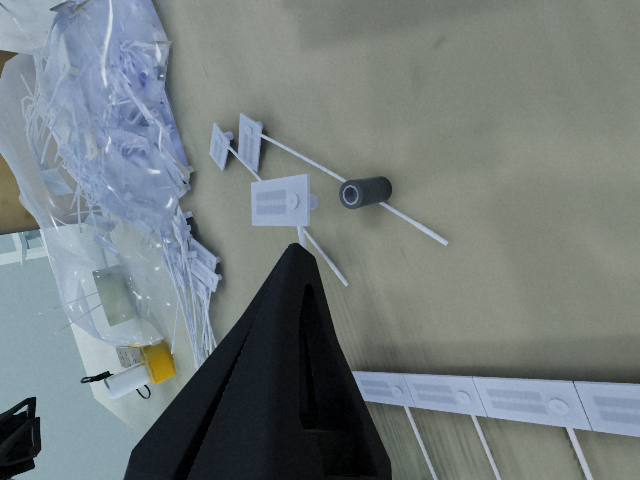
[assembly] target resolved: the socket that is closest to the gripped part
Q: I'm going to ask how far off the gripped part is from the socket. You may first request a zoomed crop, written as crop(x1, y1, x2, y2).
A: crop(270, 140, 390, 260)
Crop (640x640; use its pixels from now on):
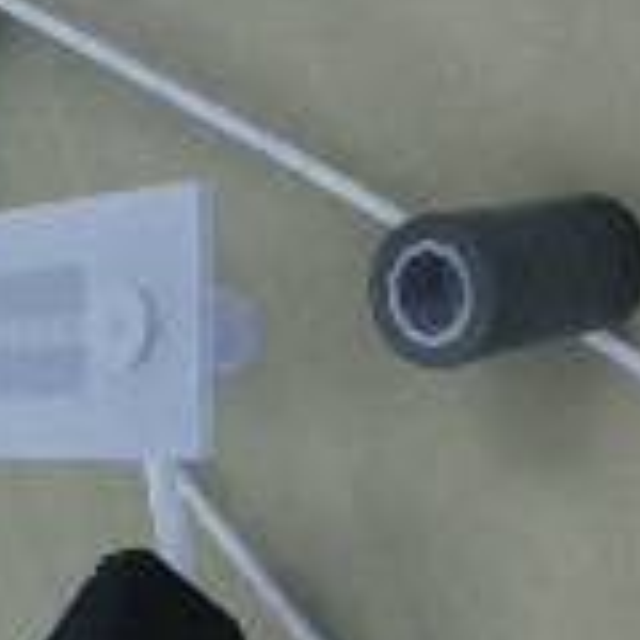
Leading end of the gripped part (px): (230, 331)
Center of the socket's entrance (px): (429, 293)
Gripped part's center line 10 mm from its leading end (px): (136, 326)
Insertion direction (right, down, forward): [0.66, -0.22, 0.71]
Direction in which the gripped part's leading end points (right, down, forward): [0.70, -0.05, 0.71]
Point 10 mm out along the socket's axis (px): (362, 306)
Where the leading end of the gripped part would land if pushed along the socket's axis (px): (431, 292)
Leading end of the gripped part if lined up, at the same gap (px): (229, 332)
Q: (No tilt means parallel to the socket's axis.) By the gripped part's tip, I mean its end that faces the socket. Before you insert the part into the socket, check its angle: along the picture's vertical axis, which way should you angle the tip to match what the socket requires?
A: Up
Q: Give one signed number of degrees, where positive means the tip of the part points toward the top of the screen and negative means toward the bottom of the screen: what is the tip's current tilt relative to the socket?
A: -10
